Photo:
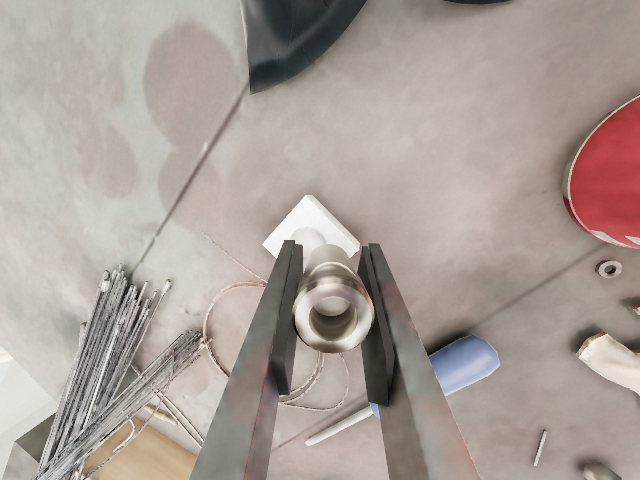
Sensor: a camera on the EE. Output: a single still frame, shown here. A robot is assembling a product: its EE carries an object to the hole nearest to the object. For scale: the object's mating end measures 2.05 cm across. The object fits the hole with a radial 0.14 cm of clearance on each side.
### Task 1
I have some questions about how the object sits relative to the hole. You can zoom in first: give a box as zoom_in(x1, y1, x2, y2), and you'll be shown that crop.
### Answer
zoom_in(240, 150, 450, 360)
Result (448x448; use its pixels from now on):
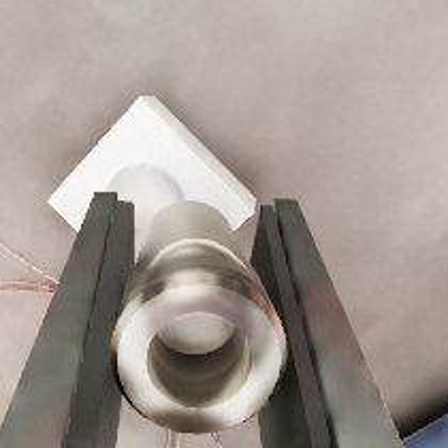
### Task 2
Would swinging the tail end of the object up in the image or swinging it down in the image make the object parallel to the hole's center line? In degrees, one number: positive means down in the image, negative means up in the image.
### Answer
+2
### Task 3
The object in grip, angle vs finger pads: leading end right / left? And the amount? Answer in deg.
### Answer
0 degrees
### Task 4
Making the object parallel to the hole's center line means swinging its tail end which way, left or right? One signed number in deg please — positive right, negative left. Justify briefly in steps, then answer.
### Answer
Leading end at (188, 245)
30 mm back along its center line: (195, 306)
If it were straight, that would be at (154, 310)
The difference has a component of 40.6 px right
At about 6.42 px/mm, that's 40.6 / 6.42 = 6.3 mm
Its tail end leans asin(6.3 / 30) = 12° that way, so its leading end points left
Answer: -12
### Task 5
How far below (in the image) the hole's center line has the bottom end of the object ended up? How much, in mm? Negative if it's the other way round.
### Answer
+2.6
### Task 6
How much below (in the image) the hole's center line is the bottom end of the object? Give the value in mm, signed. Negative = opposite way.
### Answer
+2.6
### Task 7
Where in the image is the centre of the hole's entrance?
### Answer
(144, 204)
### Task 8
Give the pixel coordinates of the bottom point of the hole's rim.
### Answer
(144, 244)
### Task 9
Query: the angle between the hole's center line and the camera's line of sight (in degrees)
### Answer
21 degrees
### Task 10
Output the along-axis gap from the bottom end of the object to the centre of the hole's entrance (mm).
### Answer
23.2 mm
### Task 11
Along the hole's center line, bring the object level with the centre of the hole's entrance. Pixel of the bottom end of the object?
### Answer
(203, 217)
